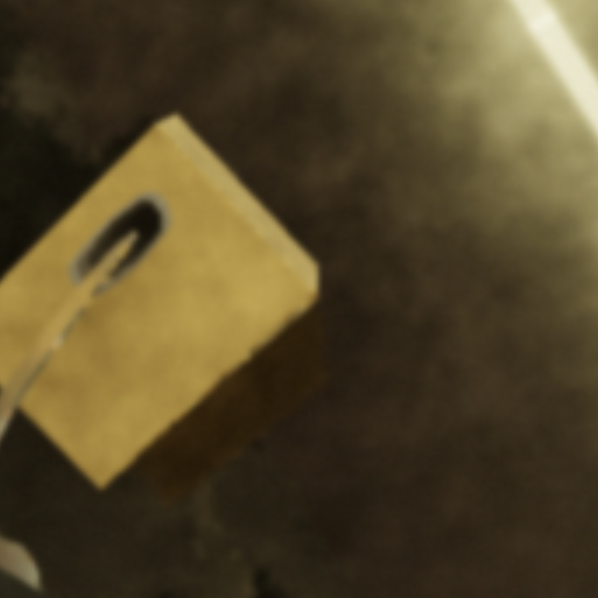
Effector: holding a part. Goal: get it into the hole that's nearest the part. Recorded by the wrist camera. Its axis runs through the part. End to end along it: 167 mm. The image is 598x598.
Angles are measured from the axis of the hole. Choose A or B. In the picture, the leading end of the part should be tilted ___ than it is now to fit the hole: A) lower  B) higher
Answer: A
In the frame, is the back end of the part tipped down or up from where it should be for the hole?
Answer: down
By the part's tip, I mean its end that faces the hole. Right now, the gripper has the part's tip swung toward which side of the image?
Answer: Right
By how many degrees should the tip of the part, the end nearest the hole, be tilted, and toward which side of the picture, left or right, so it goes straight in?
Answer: 1.8° to the left
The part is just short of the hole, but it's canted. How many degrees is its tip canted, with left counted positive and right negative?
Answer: -1.8°
